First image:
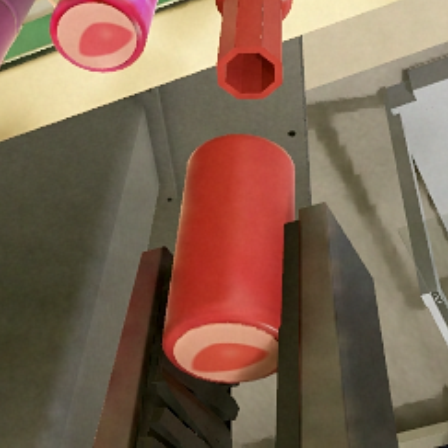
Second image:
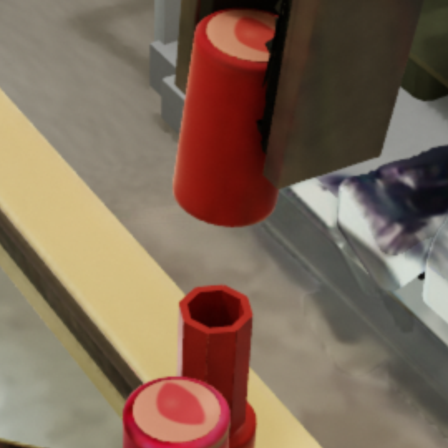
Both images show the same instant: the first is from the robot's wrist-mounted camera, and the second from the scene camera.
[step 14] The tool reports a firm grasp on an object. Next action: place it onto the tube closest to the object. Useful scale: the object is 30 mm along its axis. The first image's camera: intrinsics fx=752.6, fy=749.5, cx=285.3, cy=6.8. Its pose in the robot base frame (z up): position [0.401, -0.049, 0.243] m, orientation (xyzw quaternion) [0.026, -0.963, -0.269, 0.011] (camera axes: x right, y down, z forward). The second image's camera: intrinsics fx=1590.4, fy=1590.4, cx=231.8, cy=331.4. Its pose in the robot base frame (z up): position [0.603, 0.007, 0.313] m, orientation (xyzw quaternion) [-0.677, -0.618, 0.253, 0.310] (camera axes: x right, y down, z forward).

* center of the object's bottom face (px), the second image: (224, 195)
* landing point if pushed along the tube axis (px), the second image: (218, 310)
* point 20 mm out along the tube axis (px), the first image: (245, 146)
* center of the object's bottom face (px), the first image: (241, 169)
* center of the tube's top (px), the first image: (249, 73)
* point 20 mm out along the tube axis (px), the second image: (220, 217)
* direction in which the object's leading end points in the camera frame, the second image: [-0.14, 0.73, 0.67]
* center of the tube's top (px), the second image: (216, 308)

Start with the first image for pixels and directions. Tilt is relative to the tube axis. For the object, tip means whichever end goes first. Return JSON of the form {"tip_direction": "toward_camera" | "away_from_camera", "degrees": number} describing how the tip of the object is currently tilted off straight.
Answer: {"tip_direction": "toward_camera", "degrees": 6}

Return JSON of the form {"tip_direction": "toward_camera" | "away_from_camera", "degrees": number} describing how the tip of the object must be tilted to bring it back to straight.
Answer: {"tip_direction": "away_from_camera", "degrees": 6}
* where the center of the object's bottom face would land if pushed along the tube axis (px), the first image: (247, 75)

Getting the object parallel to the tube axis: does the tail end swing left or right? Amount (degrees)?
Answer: 0 deg
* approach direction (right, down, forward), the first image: [-0.01, -0.52, 0.86]
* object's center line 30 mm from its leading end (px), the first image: (228, 352)
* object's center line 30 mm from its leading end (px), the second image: (252, 36)

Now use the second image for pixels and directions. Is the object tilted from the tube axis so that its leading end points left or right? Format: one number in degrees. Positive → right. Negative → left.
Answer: -6

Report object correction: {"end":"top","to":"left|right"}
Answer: {"end":"top","to":"left"}
